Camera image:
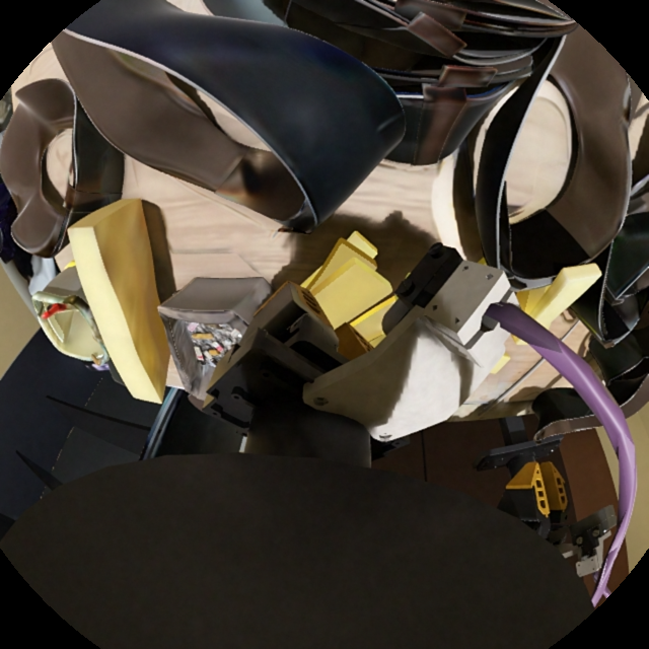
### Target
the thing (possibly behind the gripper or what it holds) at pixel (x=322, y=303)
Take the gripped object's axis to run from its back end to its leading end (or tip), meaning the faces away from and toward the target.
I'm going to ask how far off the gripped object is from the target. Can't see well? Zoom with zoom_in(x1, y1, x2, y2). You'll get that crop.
zoom_in(220, 200, 400, 380)
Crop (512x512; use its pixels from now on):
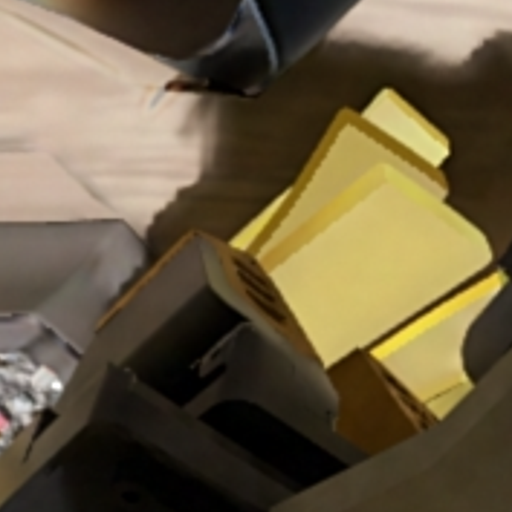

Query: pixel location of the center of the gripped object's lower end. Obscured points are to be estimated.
(291, 305)

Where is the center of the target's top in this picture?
(292, 294)

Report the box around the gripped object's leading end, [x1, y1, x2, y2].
[132, 147, 482, 422]

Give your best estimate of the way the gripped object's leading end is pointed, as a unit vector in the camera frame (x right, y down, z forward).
[0.11, -0.67, 0.74]

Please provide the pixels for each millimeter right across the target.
3.8

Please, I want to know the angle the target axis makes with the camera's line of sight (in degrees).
37

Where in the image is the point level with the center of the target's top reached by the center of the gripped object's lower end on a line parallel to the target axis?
(294, 286)

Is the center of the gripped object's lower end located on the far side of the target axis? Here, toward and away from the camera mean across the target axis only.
No

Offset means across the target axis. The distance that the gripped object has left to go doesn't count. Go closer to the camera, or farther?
Farther.
